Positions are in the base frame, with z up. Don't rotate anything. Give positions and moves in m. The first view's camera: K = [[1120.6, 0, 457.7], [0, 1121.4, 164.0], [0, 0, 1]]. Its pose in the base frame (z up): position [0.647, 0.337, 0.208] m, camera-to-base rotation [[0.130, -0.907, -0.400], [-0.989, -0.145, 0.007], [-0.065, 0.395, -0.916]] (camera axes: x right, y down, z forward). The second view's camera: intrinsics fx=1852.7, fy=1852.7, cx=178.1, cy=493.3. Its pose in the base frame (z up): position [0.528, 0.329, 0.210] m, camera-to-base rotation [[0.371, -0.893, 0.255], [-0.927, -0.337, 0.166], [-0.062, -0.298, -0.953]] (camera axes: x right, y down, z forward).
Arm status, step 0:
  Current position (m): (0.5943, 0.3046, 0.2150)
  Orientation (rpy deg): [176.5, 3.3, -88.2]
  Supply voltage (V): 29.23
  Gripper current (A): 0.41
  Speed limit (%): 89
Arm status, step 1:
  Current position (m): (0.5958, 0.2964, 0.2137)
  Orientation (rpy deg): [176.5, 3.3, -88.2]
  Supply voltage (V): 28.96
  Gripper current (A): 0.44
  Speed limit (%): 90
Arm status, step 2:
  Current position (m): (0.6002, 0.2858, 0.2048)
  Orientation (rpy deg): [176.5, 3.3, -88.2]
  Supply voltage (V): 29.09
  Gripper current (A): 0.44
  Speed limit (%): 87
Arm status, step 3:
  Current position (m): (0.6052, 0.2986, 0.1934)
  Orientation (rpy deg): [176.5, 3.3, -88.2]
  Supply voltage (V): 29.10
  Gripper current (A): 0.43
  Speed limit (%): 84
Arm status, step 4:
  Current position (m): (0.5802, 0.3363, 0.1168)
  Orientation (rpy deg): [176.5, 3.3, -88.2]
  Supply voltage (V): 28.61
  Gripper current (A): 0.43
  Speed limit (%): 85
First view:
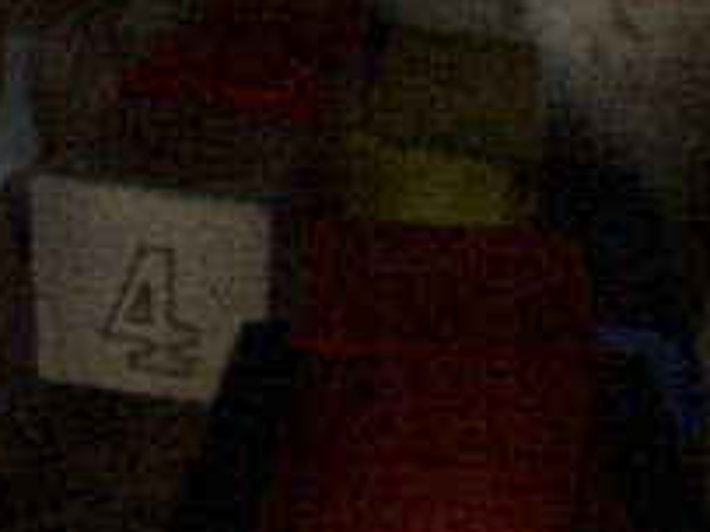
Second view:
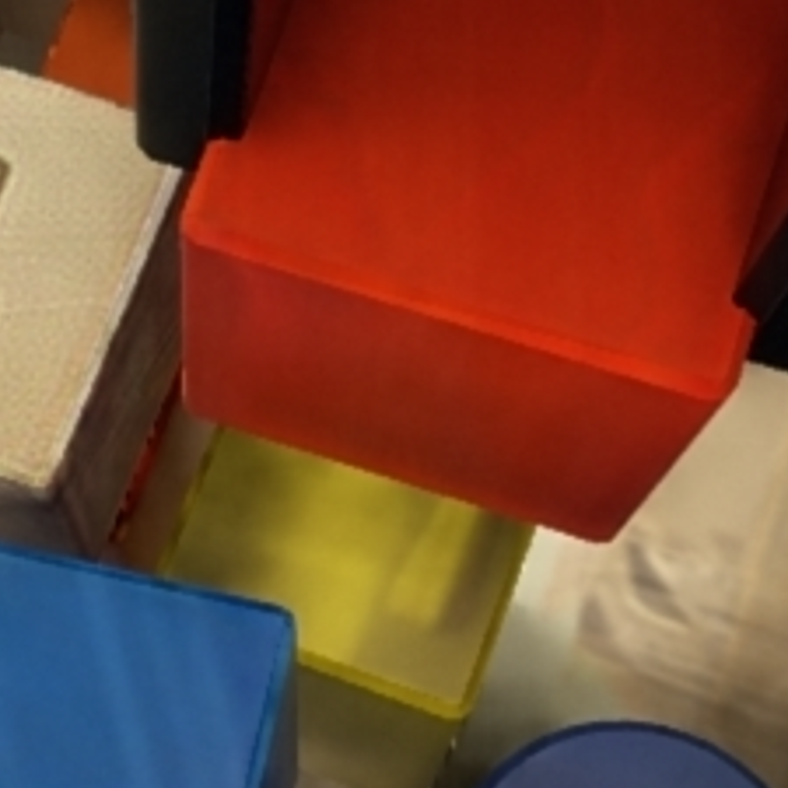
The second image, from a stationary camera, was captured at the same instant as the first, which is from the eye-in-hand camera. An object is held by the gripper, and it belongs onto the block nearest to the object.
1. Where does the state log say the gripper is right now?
(0.5802, 0.3363, 0.1168)
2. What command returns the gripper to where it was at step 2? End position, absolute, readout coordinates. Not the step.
(0.6002, 0.2858, 0.2048)
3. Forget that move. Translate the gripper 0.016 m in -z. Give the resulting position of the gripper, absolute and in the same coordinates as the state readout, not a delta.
(0.5802, 0.3363, 0.1008)
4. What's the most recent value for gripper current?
0.43 A
